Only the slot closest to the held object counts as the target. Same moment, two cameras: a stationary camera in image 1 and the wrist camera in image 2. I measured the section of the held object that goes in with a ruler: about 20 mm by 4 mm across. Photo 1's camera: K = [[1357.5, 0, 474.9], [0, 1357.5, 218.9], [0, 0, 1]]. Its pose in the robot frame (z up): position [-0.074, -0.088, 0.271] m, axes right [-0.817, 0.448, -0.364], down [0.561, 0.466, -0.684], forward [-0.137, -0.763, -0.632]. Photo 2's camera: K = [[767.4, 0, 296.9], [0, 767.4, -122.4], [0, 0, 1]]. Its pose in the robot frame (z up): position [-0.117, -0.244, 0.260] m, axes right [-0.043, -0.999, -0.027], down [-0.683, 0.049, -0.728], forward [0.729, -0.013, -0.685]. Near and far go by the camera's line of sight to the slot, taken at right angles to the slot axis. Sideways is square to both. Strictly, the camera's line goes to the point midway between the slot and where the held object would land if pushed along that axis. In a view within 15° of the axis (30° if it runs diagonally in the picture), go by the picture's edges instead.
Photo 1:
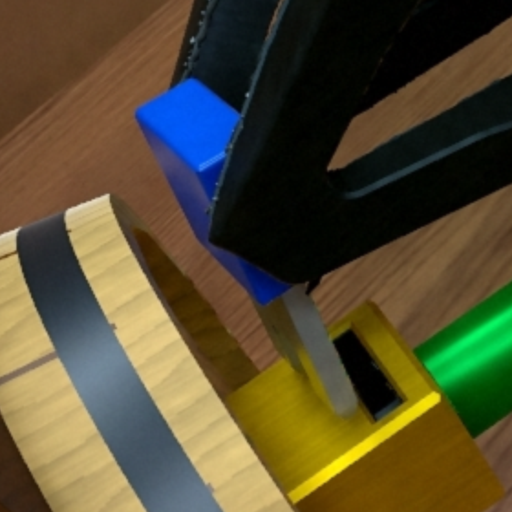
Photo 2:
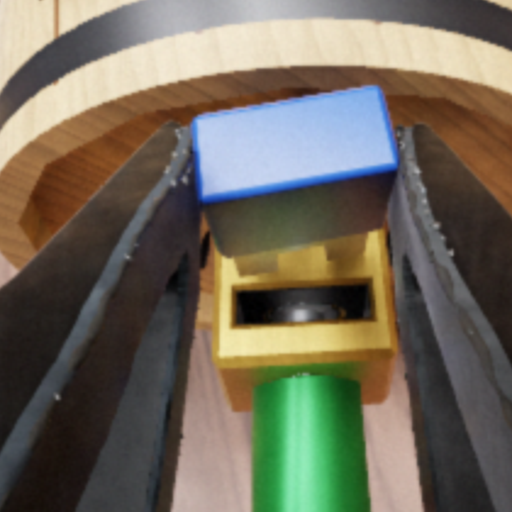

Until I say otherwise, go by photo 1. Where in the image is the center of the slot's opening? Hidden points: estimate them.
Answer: (361, 370)
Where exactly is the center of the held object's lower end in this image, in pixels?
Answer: (322, 387)
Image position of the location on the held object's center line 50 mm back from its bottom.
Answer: (197, 124)
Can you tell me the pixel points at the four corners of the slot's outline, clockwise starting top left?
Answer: (320, 342), (349, 323), (404, 399), (373, 421)
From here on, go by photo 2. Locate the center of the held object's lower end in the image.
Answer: (301, 257)
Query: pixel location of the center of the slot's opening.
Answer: (302, 302)
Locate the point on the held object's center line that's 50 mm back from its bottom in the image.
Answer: (294, 142)
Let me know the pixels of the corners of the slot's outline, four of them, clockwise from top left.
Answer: (234, 287), (369, 280), (373, 318), (233, 326)
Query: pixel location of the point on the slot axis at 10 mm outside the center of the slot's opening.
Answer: (301, 278)
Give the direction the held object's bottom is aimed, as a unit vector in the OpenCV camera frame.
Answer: [0.02, 0.63, 0.77]
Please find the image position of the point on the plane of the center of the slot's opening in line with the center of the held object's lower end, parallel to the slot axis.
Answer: (301, 260)
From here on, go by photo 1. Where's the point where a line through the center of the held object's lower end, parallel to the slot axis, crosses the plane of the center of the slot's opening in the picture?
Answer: (326, 393)
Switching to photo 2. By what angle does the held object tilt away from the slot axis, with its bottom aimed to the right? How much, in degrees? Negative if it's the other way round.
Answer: 0
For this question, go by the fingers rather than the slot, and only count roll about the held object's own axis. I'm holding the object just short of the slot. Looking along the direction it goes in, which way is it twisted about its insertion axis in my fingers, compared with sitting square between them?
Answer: Counterclockwise
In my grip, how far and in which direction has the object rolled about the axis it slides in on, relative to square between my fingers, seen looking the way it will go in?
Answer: 10° counterclockwise
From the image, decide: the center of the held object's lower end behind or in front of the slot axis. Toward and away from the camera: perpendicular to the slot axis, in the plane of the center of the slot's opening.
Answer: behind
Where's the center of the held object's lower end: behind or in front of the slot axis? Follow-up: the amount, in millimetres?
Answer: behind, 6.2 mm
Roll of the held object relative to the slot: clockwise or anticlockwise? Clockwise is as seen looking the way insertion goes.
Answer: anticlockwise
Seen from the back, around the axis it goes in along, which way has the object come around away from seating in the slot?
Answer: Counterclockwise
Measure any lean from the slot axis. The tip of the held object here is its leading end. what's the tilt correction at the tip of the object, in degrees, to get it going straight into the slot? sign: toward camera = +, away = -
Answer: +8°
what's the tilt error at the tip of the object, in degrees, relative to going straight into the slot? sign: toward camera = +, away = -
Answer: -8°
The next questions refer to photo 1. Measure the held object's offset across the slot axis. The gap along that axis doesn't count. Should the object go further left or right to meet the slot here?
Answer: right
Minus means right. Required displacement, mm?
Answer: -6.2 mm
